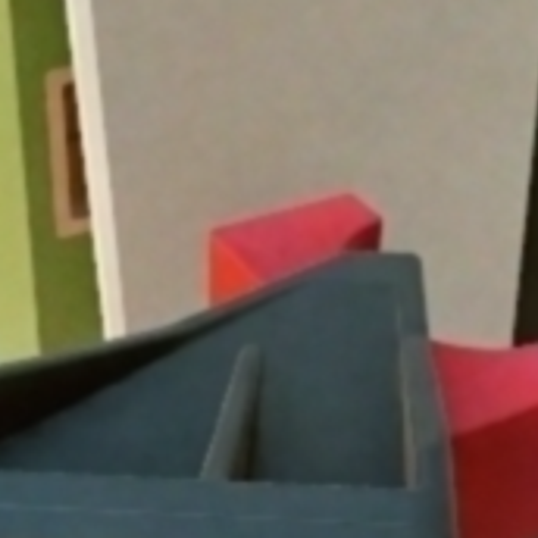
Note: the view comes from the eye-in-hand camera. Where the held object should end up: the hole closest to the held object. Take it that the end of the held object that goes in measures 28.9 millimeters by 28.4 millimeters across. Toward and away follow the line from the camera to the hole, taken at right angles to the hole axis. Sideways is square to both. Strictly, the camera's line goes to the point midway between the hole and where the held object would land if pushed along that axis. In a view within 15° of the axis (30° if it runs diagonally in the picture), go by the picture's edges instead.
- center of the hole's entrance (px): [136, 138]
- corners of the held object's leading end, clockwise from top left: [205, 227], [350, 189], [340, 325], [204, 368]
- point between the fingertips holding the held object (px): [374, 343]
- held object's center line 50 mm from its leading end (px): [451, 450]
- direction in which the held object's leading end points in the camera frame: [-0.47, -0.46, 0.75]
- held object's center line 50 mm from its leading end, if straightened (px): [450, 451]
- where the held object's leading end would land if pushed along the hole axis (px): [146, 149]
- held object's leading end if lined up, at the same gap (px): [266, 268]
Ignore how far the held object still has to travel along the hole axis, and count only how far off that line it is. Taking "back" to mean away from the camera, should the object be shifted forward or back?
forward
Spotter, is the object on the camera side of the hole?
No
